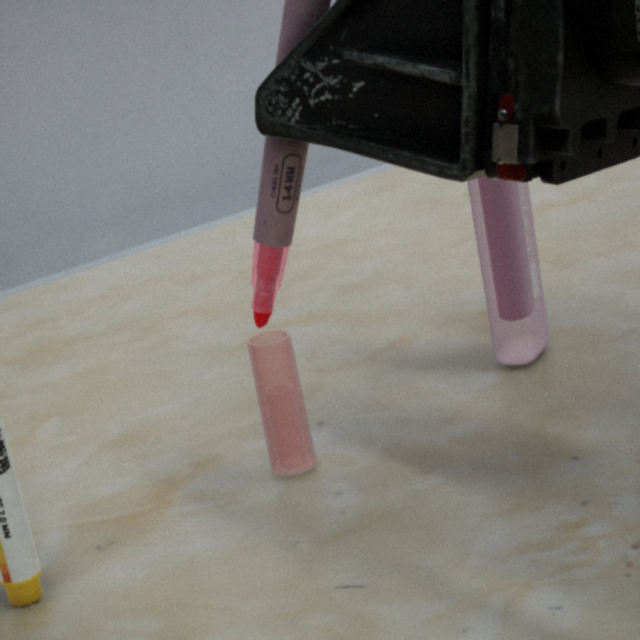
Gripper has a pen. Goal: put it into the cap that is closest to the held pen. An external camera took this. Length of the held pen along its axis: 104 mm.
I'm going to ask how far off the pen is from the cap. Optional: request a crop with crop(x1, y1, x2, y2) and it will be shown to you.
crop(190, 220, 350, 380)
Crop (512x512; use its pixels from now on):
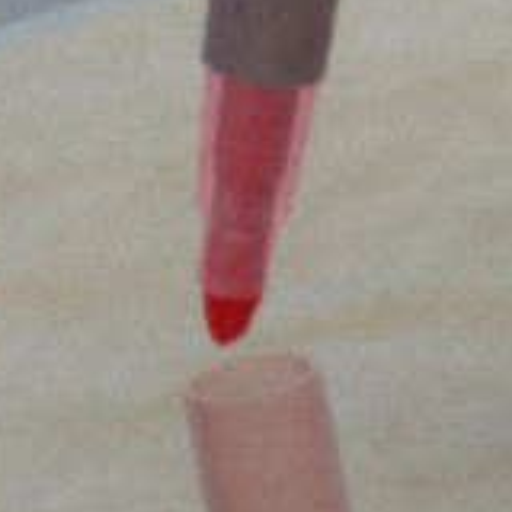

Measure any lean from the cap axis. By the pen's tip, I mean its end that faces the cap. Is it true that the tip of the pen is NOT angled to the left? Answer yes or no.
no

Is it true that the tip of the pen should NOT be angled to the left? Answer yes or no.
yes

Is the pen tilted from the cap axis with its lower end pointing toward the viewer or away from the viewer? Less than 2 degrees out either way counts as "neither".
Away

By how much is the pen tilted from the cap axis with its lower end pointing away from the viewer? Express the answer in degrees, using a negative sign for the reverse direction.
4
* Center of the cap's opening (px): [251, 376]
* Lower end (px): [223, 345]
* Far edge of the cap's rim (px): [247, 357]
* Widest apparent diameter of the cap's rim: 121 px
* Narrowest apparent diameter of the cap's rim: 39 px
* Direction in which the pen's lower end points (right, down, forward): [-0.15, 0.92, 0.35]
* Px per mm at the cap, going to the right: 11.2
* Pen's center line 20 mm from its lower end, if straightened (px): [180, 132]
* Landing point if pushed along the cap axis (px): [230, 383]
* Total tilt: 19 degrees
